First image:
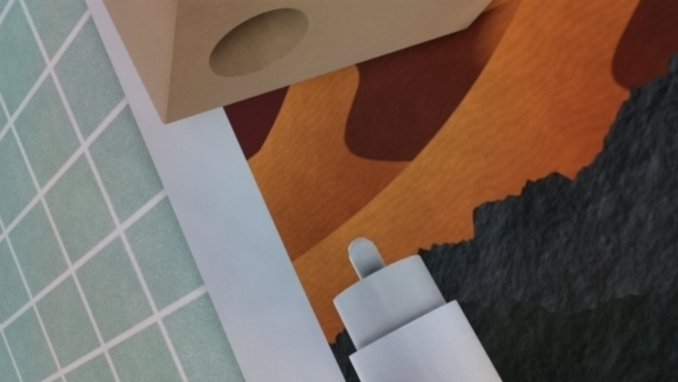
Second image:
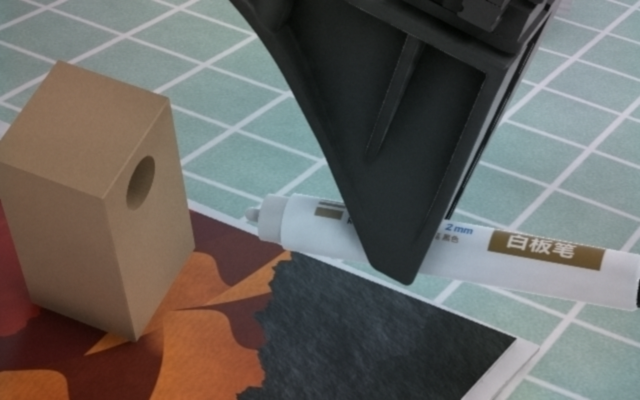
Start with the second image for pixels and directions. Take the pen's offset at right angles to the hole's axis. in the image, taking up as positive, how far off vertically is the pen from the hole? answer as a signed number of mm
+2 mm
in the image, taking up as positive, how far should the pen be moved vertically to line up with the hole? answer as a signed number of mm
-2 mm
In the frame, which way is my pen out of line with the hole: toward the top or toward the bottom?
top
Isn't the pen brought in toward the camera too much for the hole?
Yes
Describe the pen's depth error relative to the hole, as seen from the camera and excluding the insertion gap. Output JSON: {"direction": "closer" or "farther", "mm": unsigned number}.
{"direction": "closer", "mm": 1}
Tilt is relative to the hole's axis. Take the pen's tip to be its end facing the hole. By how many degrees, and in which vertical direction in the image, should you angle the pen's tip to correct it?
9° up
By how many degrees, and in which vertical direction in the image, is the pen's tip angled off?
9° down
